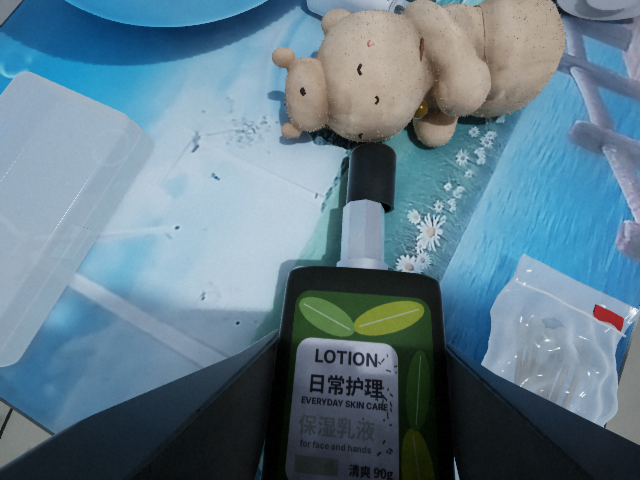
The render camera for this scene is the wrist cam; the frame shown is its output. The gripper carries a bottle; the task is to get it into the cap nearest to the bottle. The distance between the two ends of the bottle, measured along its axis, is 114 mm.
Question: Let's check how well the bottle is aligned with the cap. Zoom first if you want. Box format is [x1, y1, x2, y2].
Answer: [250, 110, 460, 320]
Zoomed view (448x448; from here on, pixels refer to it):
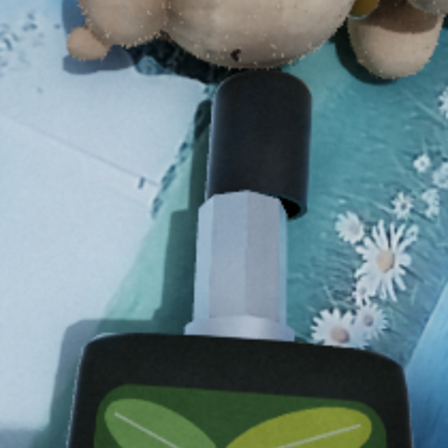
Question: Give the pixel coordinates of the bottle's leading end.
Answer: [242, 210]
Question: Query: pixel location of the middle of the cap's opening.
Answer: [255, 208]
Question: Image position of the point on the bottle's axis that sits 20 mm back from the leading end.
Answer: [239, 310]
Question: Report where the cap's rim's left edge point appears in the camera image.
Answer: [211, 206]
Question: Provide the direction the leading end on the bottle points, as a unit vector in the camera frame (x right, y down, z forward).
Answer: [0.08, -0.94, 0.33]
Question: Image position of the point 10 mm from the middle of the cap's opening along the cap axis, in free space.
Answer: [253, 255]
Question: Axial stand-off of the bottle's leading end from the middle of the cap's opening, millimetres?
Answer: 4.0 mm
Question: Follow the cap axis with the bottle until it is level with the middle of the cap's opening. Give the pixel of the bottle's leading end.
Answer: [243, 191]
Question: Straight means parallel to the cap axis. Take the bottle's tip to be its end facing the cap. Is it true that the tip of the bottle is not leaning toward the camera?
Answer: Yes
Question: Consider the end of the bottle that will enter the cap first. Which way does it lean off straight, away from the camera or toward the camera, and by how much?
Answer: Away from the camera, 8°
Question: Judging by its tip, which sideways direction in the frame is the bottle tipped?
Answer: Left
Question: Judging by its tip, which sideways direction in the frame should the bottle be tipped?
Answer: Right
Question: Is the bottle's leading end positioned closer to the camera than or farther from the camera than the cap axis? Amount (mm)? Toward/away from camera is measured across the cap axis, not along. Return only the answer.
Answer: 10.4 mm closer
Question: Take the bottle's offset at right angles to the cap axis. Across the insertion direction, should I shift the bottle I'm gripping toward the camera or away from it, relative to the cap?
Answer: I should shift it away from the camera.
